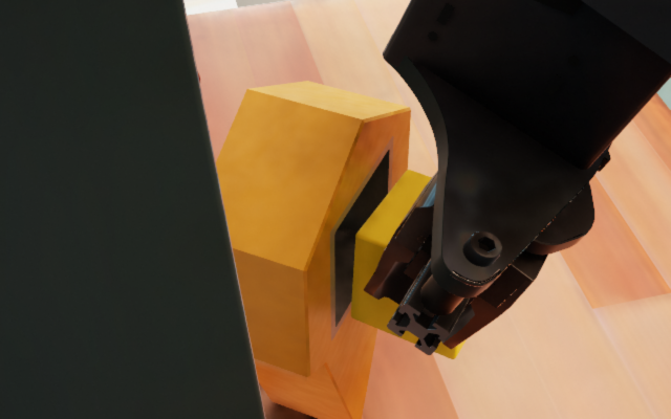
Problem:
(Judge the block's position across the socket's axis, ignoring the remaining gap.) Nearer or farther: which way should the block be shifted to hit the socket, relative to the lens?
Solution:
Nearer
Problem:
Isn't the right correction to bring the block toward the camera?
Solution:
Yes
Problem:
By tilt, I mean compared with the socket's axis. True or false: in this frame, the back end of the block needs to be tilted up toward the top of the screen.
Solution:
True
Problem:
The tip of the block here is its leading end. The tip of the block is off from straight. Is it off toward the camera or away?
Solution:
away
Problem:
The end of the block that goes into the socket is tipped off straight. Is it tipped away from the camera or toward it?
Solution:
away
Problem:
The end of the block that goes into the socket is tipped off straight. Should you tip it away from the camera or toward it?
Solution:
toward
